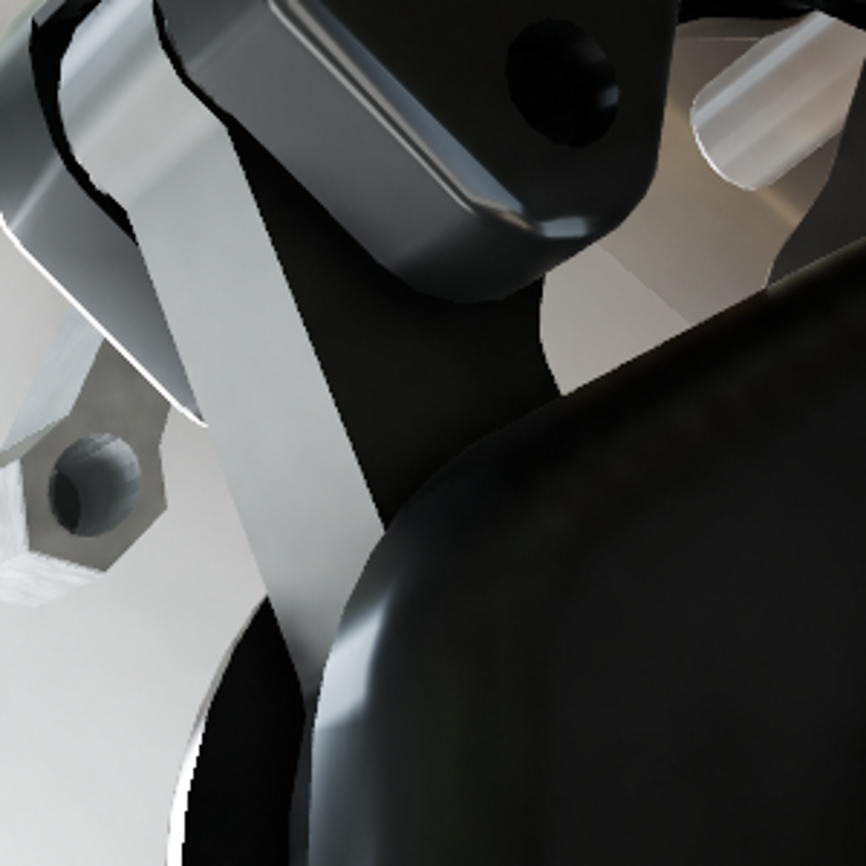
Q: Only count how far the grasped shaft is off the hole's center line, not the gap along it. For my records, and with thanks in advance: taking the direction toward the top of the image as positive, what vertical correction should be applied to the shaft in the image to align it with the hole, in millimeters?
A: -1.0 mm

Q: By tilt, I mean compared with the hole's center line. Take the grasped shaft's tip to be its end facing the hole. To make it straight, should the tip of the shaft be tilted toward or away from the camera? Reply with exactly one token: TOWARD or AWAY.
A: AWAY

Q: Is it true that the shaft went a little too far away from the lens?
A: Yes

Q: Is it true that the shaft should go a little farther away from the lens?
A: No

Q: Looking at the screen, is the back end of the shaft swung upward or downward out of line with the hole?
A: upward

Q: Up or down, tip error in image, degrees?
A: Down 9°
